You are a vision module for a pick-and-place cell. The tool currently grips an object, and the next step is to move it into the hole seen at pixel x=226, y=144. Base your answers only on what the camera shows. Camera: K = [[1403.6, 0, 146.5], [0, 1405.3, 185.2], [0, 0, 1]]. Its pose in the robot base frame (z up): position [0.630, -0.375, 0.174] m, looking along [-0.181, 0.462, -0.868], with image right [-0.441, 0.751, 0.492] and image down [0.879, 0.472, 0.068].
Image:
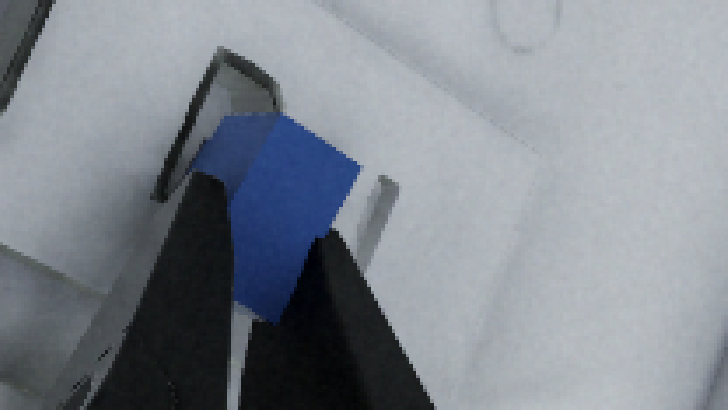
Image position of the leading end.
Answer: [197, 207]
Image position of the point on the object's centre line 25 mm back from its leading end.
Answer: [275, 218]
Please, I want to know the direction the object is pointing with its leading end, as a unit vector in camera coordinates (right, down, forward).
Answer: [-0.32, -0.03, 0.95]
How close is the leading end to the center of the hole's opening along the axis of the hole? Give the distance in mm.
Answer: 3.6 mm
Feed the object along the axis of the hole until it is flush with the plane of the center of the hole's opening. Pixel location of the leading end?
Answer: [183, 205]
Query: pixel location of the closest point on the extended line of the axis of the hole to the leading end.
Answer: [241, 145]
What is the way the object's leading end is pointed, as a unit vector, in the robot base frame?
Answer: [-0.06, 0.18, -0.98]
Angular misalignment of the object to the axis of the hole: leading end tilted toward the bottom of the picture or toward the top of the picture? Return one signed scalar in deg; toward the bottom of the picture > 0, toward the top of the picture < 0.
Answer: 1
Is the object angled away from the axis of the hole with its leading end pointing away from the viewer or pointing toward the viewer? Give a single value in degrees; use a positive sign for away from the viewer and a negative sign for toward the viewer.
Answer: 11
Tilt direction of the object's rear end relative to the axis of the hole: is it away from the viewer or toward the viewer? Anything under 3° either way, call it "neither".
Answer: Toward
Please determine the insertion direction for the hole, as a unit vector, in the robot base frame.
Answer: [0.00, 0.00, -1.00]
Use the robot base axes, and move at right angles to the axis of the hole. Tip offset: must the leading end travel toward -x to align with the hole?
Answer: Yes
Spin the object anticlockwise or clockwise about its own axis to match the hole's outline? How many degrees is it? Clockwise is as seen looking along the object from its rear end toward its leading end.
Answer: Anticlockwise, 5°
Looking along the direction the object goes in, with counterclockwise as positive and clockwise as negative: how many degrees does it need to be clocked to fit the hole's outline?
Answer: 5°
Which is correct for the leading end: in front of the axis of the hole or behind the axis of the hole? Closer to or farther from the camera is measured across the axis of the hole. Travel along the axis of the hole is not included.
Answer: In front
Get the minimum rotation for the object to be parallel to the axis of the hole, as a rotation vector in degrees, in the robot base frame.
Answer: [-11, -4, 0]
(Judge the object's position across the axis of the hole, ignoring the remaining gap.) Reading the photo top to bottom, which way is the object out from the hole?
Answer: Toward the bottom
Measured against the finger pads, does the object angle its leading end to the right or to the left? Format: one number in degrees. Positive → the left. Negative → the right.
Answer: 0
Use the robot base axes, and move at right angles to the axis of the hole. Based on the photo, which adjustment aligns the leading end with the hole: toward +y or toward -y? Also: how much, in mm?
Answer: +y, 1.7 mm
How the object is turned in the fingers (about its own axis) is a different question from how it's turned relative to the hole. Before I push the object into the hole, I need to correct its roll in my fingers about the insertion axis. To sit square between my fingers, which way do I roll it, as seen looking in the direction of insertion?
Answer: Counterclockwise
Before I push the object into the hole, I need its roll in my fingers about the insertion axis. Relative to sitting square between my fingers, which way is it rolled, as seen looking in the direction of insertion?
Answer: Clockwise
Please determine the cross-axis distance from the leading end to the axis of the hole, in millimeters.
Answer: 10.4 mm
